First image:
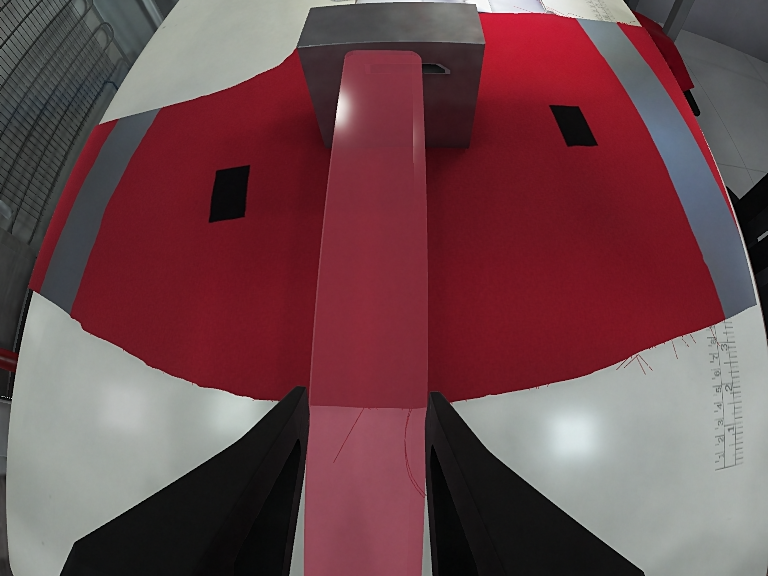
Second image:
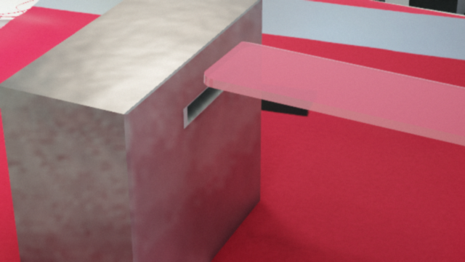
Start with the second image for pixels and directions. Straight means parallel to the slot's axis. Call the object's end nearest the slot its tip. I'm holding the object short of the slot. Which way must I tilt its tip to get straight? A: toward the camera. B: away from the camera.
B
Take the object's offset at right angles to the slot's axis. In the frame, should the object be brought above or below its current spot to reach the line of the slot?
Below
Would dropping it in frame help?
Yes
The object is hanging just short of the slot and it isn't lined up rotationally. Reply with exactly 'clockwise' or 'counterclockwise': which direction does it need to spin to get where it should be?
counterclockwise
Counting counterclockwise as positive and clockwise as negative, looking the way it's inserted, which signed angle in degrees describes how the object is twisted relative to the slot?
-3°
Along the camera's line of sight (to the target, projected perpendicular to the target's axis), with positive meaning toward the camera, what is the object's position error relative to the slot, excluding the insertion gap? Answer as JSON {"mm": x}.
{"mm": 17}
